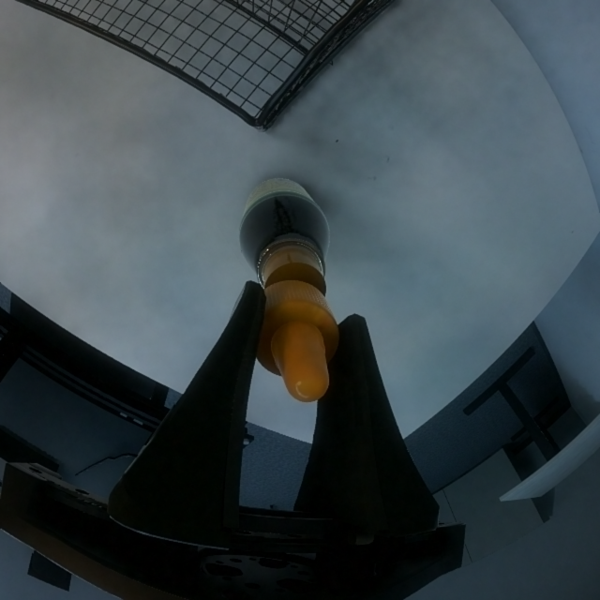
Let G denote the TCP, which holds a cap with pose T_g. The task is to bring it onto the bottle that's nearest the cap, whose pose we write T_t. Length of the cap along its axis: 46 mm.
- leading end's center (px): (289, 318)
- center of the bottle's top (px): (295, 291)
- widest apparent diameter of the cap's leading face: 80 px
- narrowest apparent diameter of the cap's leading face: 72 px
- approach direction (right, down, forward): [-0.11, -0.50, 0.86]
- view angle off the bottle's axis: 29°
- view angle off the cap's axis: 26°
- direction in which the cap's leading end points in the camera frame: [-0.14, -0.36, 0.92]
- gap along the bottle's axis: 8.0 mm
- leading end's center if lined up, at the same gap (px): (297, 301)
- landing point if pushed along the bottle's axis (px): (288, 307)

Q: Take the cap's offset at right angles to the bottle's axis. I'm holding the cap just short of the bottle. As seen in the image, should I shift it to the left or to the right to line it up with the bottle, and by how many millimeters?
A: To the right, 3.9 mm

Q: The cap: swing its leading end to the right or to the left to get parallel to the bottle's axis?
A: right

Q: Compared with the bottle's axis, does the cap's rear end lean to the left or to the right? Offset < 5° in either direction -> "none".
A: none

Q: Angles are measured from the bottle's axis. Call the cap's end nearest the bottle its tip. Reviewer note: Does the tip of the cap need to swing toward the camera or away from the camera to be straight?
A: The tip needs to swing 8° toward the camera.

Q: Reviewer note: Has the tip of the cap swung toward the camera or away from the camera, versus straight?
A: The tip has swung 8° away from the camera.

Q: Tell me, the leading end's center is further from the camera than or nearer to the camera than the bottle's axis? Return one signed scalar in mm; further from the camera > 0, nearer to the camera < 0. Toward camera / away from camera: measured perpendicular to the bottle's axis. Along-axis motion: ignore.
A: +6.8
